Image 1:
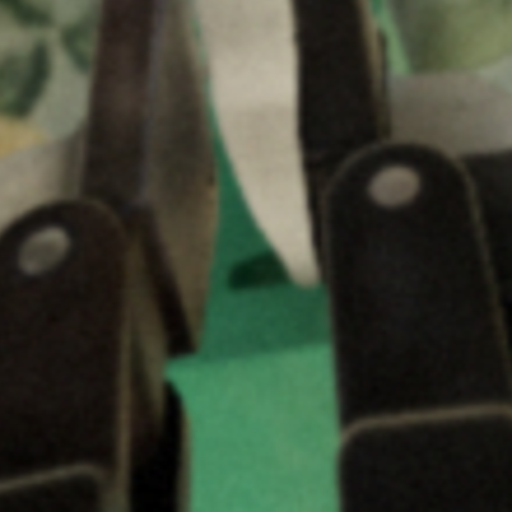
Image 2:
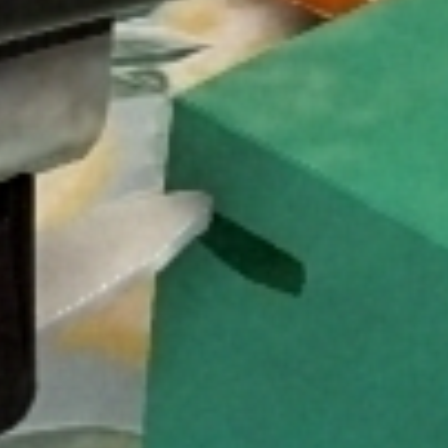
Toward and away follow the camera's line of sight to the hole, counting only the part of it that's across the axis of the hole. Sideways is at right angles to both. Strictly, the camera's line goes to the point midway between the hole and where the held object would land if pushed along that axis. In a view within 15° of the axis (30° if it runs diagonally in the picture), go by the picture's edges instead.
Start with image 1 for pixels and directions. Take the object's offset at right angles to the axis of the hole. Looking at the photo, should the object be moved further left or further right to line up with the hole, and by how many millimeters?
Further left, 3 mm

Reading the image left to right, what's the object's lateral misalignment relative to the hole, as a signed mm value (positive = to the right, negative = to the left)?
+3 mm

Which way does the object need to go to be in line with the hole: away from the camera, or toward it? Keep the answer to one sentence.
It needs to go away from the camera.

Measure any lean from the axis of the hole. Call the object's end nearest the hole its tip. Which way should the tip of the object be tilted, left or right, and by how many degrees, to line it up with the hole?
Right, 7 degrees

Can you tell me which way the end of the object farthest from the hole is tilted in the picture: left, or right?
Right

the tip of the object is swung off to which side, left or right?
left
